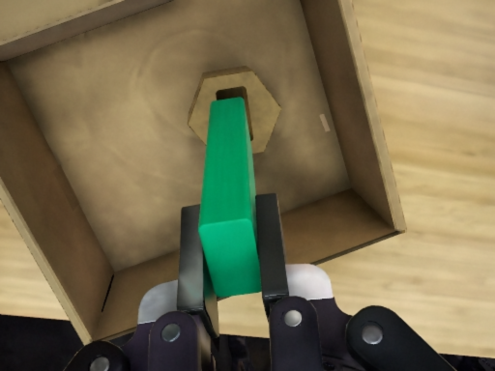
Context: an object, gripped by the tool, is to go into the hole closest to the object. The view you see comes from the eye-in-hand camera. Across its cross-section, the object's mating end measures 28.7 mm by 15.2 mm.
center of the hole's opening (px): [235, 116]
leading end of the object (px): [231, 127]
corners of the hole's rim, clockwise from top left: [215, 90], [245, 85], [254, 141], [224, 146]
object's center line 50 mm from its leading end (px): [232, 186]
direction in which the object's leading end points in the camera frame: [-0.03, -0.54, 0.84]
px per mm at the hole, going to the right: 1.9
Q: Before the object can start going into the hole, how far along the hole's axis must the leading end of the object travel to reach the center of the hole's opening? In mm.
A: Can't tell exactly from nearly end-on: probably 8 to 33 mm. A side view would settle it.
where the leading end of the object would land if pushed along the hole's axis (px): [227, 116]
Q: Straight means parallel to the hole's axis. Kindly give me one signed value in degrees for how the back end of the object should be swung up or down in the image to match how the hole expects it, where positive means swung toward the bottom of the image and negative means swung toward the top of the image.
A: -14°
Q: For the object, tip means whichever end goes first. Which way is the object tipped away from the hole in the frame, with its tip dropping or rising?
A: rising
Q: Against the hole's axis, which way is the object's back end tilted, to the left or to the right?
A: left
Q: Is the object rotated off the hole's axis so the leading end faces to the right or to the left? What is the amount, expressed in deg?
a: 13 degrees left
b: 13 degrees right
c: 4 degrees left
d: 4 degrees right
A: d
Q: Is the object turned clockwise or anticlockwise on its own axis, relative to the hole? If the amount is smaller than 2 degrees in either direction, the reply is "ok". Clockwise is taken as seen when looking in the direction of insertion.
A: ok
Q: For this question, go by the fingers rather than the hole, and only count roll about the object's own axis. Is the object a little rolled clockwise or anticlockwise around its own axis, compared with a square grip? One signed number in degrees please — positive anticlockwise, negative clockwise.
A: 0
